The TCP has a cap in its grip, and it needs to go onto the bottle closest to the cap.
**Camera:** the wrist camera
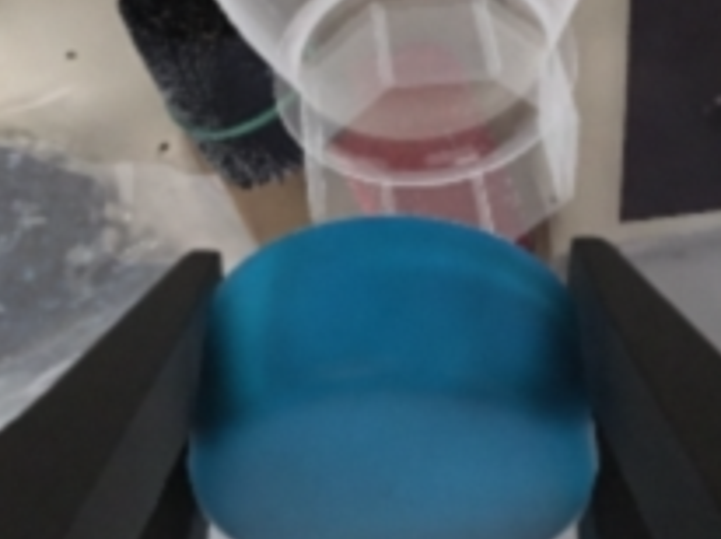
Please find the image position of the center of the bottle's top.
[442, 172]
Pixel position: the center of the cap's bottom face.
[391, 334]
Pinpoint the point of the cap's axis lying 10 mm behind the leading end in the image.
[392, 444]
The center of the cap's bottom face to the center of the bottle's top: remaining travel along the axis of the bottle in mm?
12.7 mm
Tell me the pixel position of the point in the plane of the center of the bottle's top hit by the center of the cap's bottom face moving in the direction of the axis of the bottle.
[379, 220]
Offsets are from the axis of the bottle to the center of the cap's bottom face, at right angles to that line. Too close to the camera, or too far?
Too far.
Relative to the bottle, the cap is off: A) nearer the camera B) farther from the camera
B
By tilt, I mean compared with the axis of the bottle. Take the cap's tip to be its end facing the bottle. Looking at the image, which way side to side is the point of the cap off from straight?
Right
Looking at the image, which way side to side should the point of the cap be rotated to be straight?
Left
